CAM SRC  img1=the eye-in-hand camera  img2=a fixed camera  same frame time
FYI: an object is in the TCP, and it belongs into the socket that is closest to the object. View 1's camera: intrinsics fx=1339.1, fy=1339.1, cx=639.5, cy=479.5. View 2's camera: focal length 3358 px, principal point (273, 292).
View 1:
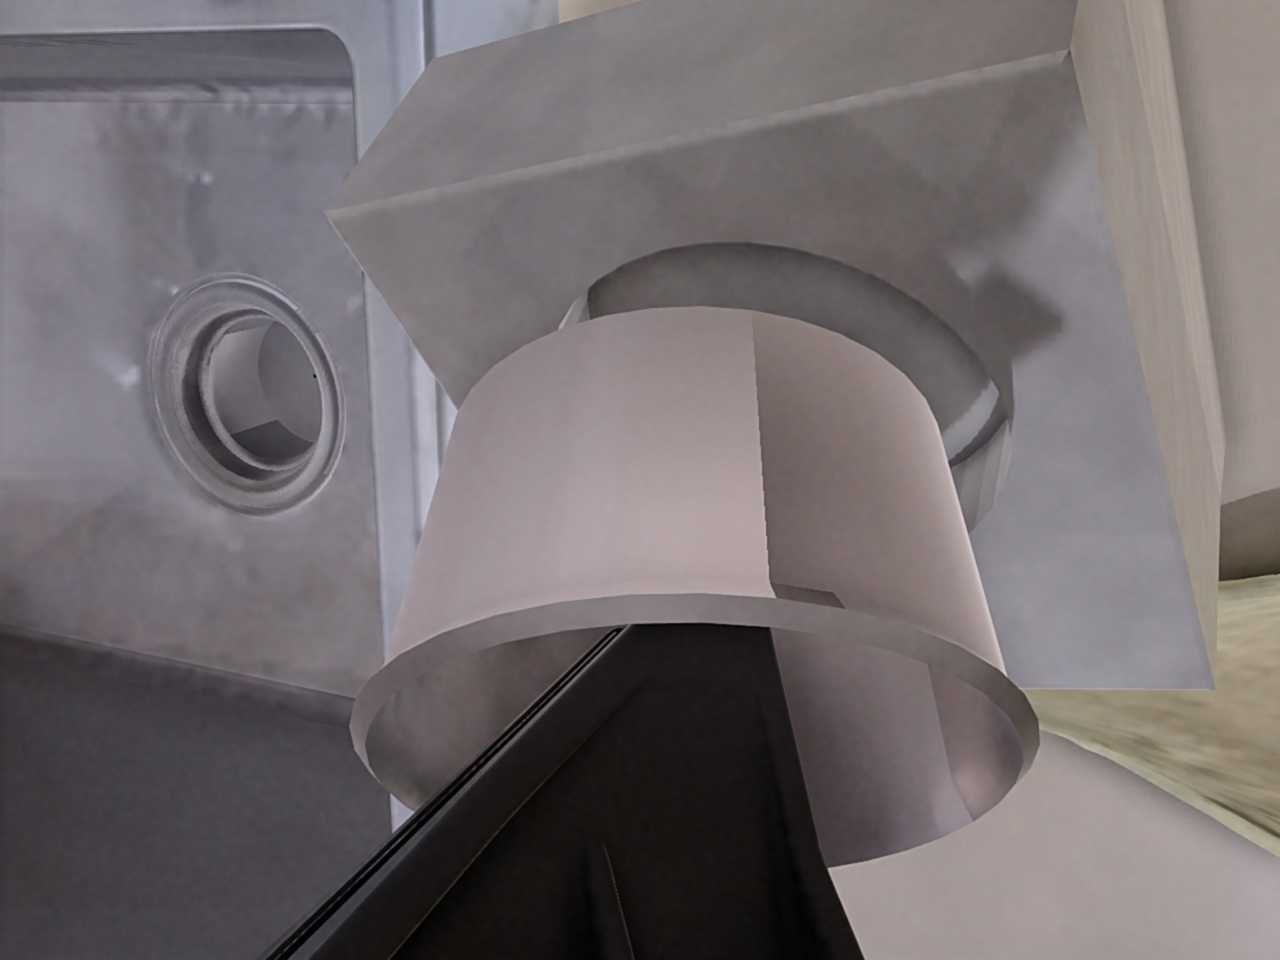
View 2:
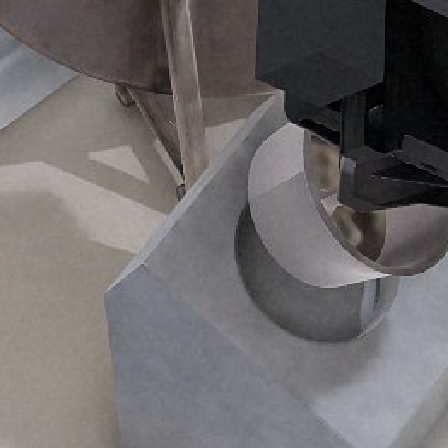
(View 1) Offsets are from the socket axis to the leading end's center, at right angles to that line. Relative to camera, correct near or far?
Far
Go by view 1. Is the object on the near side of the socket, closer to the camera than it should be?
Yes
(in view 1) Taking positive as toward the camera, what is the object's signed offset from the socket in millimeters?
+13 mm
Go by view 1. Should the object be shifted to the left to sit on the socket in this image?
No
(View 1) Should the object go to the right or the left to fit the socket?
It should go to the right.
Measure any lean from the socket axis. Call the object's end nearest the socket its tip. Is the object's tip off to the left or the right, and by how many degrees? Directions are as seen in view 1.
The left, 15.7°
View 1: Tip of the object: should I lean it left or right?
Right.
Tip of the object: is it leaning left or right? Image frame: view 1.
Left.
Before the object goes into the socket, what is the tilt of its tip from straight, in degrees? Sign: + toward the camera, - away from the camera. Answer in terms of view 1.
+3.8°
